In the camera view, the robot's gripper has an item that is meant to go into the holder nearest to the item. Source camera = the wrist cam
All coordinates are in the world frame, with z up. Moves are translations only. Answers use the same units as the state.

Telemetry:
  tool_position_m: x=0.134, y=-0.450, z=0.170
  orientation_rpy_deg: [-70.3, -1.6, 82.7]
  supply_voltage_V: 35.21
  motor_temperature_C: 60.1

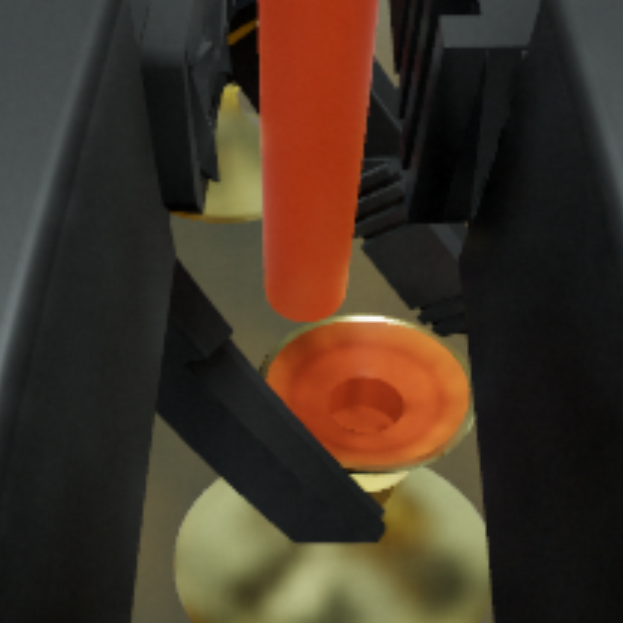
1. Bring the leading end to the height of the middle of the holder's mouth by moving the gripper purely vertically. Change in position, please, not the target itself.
x=0.000, y=0.000, z=-0.021
